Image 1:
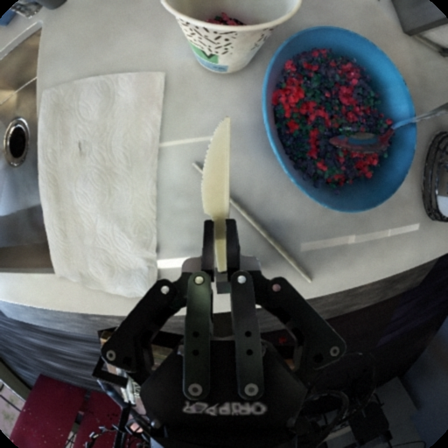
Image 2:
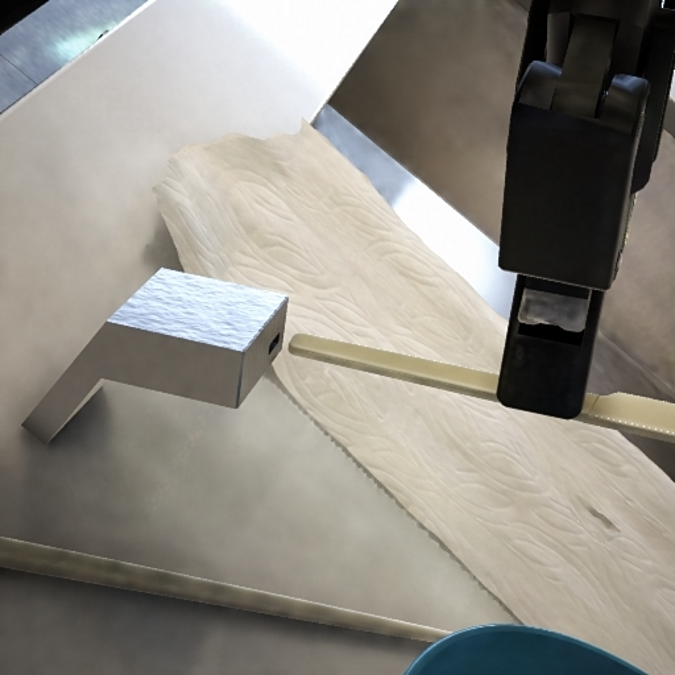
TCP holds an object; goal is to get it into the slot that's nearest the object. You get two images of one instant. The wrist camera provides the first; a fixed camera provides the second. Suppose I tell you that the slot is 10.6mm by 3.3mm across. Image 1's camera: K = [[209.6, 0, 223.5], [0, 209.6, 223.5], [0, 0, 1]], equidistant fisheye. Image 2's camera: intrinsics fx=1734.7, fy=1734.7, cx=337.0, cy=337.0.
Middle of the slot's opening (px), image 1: (226, 272)
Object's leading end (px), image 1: (222, 270)
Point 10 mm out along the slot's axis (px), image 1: (226, 267)
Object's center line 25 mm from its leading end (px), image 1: (222, 258)
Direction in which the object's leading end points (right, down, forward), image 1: [0.01, 0.62, 0.79]
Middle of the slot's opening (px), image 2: (274, 343)
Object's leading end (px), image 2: (290, 342)
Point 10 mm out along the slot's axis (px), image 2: (310, 351)
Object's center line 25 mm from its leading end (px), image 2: (380, 362)
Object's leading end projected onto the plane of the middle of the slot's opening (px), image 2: (277, 339)
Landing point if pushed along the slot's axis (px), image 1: (222, 272)
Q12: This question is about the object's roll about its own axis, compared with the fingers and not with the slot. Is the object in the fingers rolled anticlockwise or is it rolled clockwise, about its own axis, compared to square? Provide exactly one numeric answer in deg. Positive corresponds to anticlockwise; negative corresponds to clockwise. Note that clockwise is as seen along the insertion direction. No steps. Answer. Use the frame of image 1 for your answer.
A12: 10.7
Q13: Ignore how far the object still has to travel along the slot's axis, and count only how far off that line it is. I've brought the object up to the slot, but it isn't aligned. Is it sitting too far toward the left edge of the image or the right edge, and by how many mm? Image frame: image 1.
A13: The left edge, 4 mm
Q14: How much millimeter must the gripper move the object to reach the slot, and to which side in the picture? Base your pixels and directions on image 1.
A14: 4 mm to the right
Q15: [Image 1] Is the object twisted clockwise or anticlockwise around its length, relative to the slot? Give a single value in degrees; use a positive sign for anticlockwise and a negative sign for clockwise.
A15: 8.2
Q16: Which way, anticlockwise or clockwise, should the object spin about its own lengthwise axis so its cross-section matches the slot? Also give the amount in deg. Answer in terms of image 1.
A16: Clockwise, 8.2°
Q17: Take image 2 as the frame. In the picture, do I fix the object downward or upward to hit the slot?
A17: Fix it downward in the picture.
